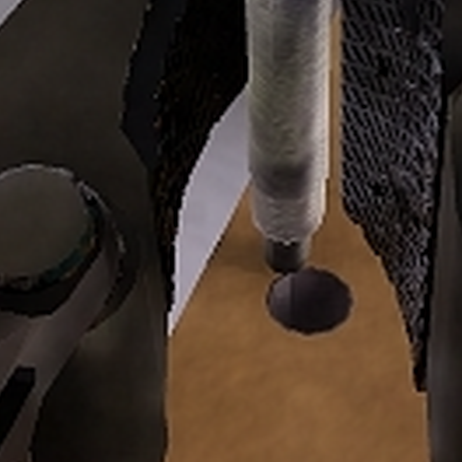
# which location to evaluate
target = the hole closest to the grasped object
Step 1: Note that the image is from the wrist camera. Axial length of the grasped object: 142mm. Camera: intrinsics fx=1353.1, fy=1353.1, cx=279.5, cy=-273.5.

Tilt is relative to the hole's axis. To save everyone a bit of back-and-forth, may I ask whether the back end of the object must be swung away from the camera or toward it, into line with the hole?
Away
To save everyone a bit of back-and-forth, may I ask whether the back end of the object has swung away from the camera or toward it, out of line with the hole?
Toward
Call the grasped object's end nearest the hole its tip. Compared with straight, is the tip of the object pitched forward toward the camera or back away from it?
The tip is pitched back away from the camera.
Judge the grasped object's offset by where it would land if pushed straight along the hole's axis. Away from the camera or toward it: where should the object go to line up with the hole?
Toward it
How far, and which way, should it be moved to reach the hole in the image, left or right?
3.1 mm right
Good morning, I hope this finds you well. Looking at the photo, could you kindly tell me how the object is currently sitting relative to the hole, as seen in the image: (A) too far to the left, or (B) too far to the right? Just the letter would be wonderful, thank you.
A
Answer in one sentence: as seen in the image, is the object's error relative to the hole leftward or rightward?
Its error is leftward.
